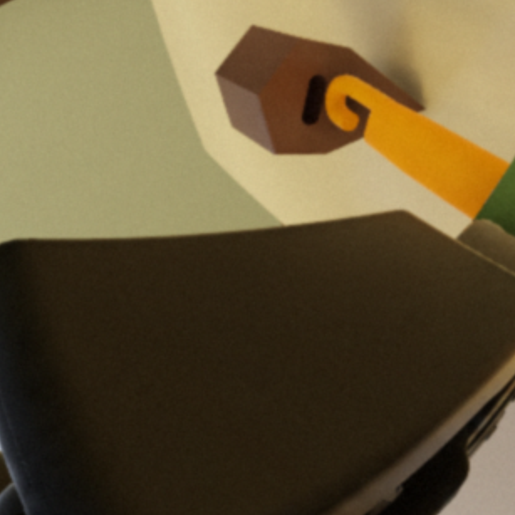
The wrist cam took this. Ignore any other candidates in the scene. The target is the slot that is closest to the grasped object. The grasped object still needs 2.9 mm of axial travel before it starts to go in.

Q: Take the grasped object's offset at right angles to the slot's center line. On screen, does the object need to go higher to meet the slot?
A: No

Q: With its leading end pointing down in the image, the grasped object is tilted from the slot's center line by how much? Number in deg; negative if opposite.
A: -8

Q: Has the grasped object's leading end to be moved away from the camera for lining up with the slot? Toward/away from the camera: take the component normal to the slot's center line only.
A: No

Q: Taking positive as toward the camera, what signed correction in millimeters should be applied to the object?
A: +2.8 mm
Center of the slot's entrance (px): [314, 100]
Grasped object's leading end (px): [330, 90]
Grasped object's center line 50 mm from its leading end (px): [438, 159]
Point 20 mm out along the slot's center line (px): [353, 116]
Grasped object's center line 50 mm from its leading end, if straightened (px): [451, 134]
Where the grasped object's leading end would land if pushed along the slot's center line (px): [325, 88]
